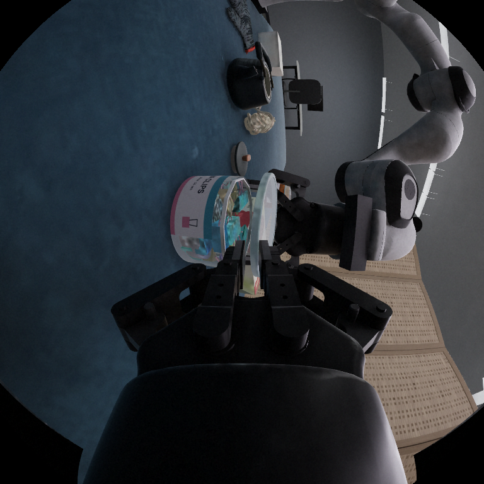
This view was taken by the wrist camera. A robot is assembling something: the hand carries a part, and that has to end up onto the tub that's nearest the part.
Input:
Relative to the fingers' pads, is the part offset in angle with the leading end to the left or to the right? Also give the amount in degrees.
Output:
Can't tell exactly from this view: probably between 92 degrees left and 54 degrees left. A closer look or another angle would help.
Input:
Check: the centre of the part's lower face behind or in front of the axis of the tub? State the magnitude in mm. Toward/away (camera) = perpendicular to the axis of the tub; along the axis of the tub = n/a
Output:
Hard to tell from this view: somewhere between 12.0 mm in front and 2.0 mm behind. I'd look again from closer, or from another side.
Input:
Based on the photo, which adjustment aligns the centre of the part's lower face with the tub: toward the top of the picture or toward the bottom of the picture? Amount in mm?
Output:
0.7 mm down
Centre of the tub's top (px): [241, 223]
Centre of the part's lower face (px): [263, 224]
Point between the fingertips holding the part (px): [252, 255]
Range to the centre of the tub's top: 21.2 cm
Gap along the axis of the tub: 24.8 mm
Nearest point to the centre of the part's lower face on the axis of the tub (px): [264, 225]
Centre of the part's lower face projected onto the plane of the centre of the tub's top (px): [239, 222]
